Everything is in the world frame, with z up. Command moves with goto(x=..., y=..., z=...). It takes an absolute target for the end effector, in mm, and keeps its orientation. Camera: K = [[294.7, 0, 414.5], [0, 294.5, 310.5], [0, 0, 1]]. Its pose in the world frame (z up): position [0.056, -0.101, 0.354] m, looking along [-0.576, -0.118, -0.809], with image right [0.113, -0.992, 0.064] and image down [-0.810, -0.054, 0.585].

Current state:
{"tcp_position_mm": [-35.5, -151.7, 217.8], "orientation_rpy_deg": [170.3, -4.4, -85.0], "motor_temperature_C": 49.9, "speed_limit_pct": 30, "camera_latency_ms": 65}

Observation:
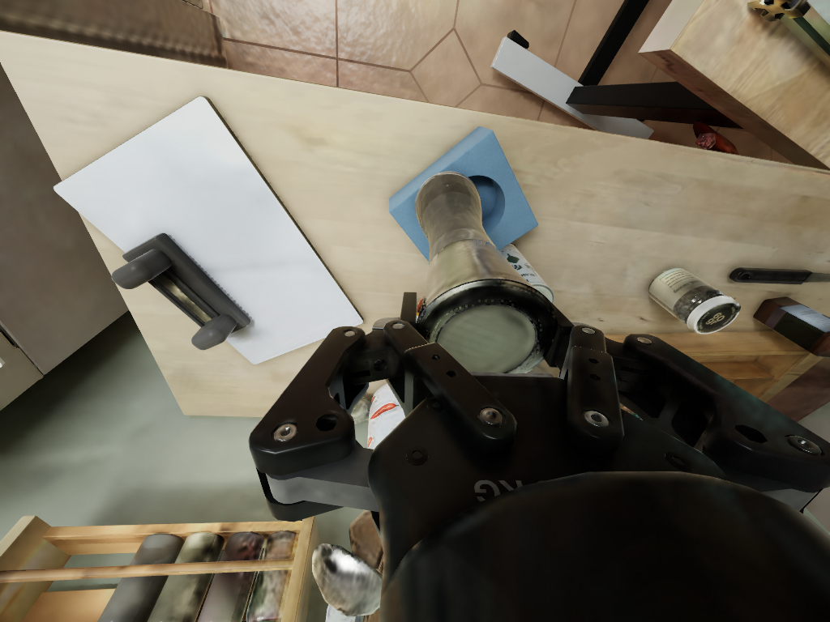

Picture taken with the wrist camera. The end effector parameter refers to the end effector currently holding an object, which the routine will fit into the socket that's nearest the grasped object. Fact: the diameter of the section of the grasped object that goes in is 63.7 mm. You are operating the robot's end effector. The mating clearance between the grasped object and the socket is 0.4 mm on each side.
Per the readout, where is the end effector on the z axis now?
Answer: 217.8 mm
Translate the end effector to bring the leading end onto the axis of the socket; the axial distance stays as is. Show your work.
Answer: Now at [-35.5, -151.7, 217.8]
Move by [-4.0, -31.4, 0.0]
x: -35.5 - 4.0 = -39.5
y: -151.7 - 31.4 = -183.1
z: 217.8 + 0.0 = 217.8
=> goto(x=-39.5, y=-183.1, z=217.8)
